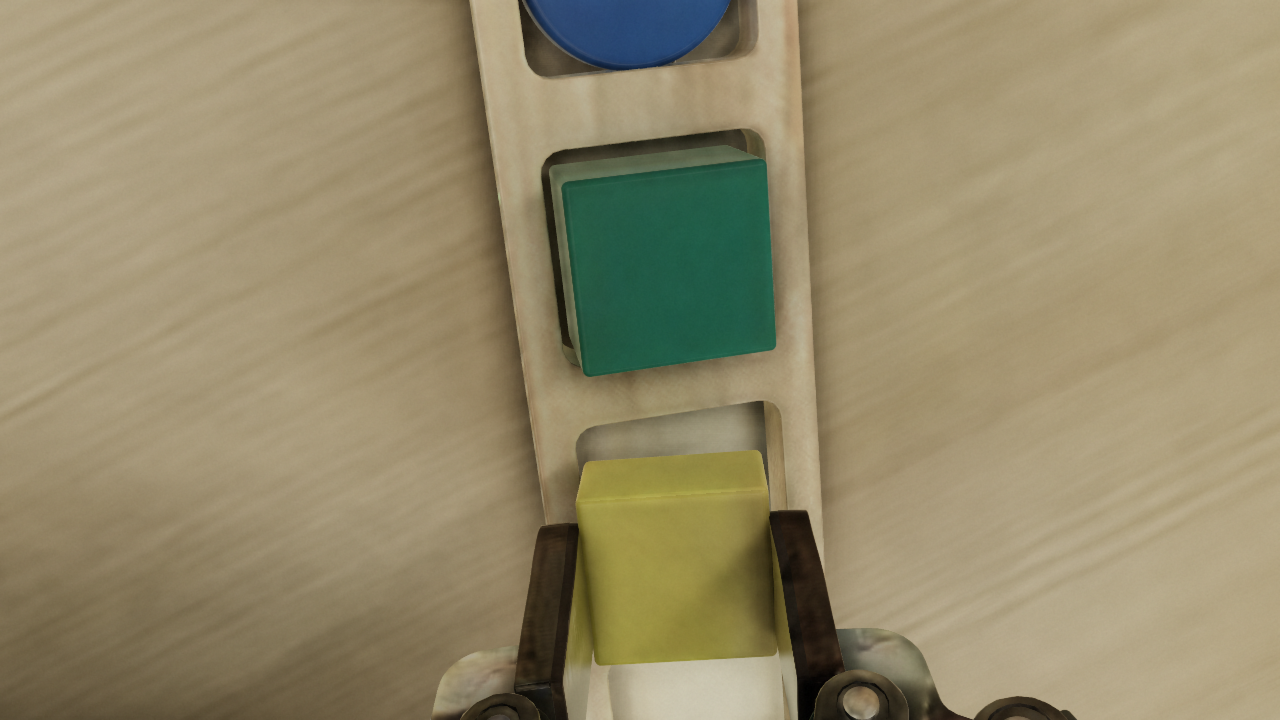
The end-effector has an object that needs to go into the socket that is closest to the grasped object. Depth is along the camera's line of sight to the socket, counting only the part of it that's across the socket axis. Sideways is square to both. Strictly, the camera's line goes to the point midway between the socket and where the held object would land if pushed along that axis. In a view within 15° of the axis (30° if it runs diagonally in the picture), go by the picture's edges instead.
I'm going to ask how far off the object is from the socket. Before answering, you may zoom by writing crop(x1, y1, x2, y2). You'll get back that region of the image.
crop(510, 250, 980, 720)
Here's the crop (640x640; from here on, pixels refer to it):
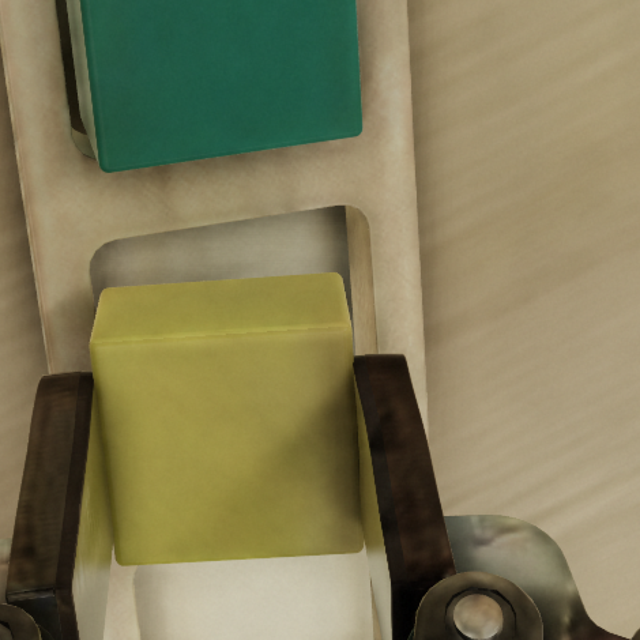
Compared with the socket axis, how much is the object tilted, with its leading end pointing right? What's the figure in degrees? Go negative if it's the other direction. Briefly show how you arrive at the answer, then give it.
Leading end at [229, 386]
10 mm back along its center line: [229, 423]
If it were straight, that would be at [246, 422]
The difference has a component of 15.2 px left
At about 7.83 px/mm, that's 15.2 / 7.83 = 1.9 mm
Its back end leans asin(1.9 / 10) = 11° that way, so its leading end points right
Answer: 11
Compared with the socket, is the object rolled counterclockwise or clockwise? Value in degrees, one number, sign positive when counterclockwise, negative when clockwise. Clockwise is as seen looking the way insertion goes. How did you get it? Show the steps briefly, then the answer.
Across its leading end, its midline runs from [112, 394] to [348, 379]
Matched to the socket, that would run from [113, 395] to [348, 378]
So it's rolled about 1° clockwise
Answer: -1
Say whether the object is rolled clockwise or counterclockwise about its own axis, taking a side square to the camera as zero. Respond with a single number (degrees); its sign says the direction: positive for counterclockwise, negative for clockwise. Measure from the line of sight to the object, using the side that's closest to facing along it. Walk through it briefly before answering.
Across its leading end, its midline runs from [112, 394] to [348, 379]
Square to the camera, that would run from [112, 385] to [348, 388]
So it's rolled about 5° counterclockwise
Answer: 5
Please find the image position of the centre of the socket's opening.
[241, 349]
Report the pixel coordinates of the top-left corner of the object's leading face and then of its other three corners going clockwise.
[100, 285], [341, 268], [354, 484], [125, 497]
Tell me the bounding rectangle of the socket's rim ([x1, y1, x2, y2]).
[85, 199, 383, 493]
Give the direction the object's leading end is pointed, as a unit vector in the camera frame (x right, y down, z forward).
[0.04, -0.31, 0.95]
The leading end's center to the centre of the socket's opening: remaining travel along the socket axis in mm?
10.2 mm
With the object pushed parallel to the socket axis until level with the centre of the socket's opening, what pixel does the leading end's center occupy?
[215, 353]
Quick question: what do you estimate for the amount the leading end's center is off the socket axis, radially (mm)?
3.9 mm
